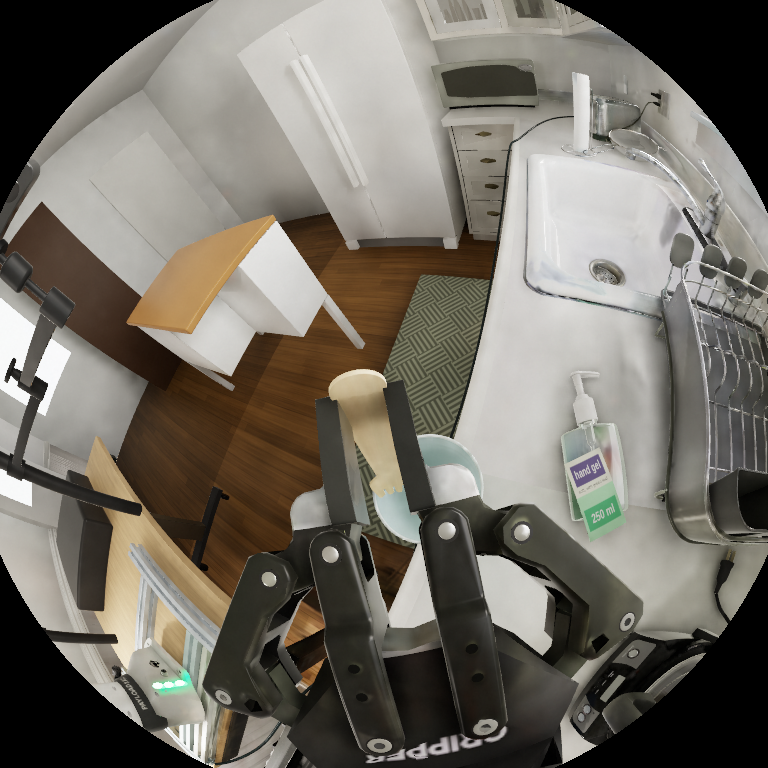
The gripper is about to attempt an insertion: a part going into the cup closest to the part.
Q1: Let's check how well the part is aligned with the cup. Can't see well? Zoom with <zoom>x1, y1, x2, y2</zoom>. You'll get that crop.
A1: <zoom>270, 330, 520, 580</zoom>
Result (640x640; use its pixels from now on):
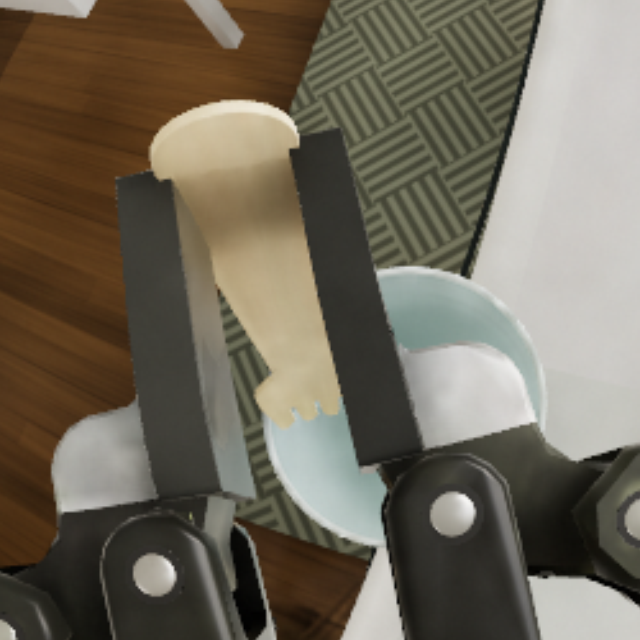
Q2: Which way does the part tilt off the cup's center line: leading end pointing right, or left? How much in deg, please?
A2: left, 12°
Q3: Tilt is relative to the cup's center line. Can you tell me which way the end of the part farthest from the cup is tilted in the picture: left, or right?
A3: Right
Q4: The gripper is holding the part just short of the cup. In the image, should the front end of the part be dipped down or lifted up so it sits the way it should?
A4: up
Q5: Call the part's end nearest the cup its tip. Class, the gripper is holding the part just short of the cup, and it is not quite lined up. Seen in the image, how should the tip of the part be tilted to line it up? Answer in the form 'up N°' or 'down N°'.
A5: up 5°
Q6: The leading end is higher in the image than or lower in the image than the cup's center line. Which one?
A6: lower
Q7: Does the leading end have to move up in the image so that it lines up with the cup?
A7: yes
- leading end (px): (321, 417)
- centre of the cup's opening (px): (399, 404)
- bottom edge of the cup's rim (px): (402, 542)
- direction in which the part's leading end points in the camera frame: [0.11, 0.54, 0.84]
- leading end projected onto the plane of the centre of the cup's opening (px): (326, 418)
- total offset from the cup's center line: 23.1 mm
